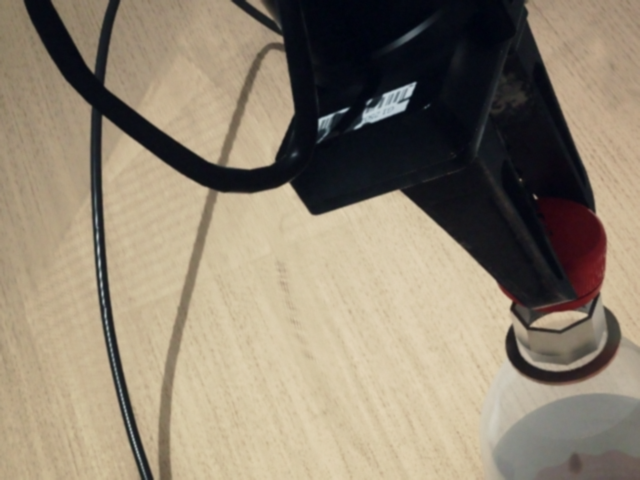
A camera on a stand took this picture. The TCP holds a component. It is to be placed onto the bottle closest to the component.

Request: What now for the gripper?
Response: Tilt the component's tail end 12° left, pivoting on its bottom. Move the component 5.9 mm towards the camera. Then slide it straight on.
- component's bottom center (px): x=548, y=273
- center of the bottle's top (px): x=554, y=300
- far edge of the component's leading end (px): x=541, y=236
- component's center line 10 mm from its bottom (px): x=551, y=247
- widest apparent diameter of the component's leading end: 110 px
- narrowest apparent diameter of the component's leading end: 76 px
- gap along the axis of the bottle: 5.1 mm
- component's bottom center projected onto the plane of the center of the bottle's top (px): x=551, y=286
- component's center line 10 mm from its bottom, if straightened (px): x=543, y=248
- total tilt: 12°
